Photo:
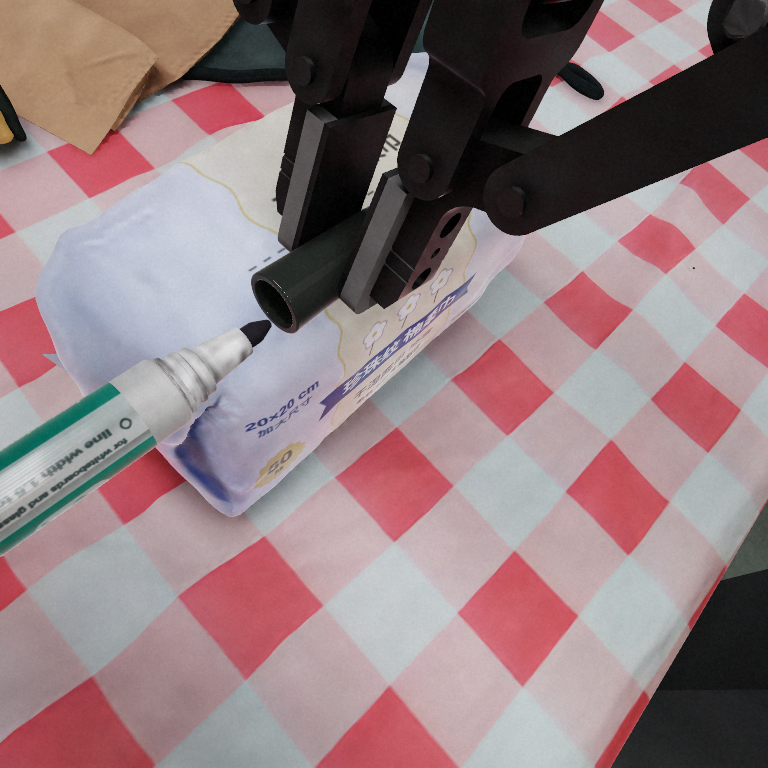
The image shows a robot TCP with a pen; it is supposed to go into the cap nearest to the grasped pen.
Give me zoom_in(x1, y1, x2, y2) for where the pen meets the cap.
zoom_in(150, 220, 360, 430)
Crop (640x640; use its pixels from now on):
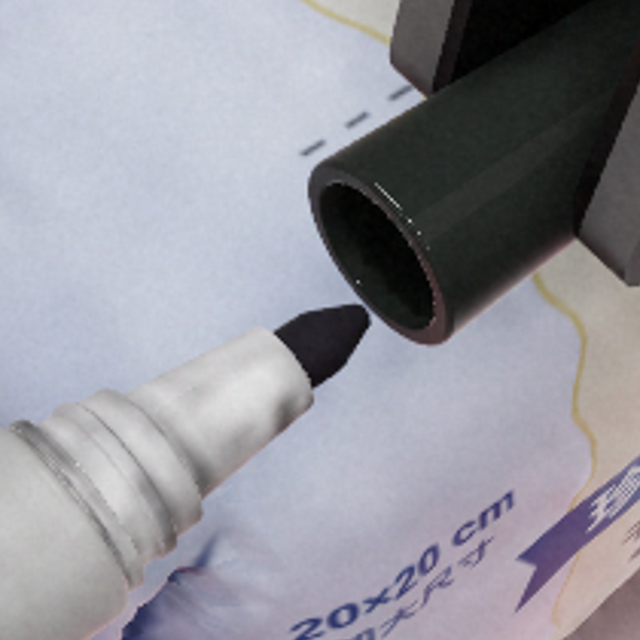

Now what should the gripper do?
Move the pen 2.8 mm toward the top of the picture. Then push it straight in.

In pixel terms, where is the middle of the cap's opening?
[376, 257]

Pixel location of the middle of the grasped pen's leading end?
[364, 312]

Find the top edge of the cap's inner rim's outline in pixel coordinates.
[326, 187]

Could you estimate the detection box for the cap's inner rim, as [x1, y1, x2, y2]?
[321, 184, 433, 328]

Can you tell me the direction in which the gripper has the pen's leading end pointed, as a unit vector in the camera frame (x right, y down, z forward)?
[0.69, -0.57, 0.44]

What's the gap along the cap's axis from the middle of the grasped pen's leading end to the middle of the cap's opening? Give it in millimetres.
3.9 mm

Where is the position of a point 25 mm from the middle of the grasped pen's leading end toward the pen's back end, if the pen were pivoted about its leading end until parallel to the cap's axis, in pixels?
[86, 508]

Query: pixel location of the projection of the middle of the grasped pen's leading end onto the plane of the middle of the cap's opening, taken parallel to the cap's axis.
[404, 284]
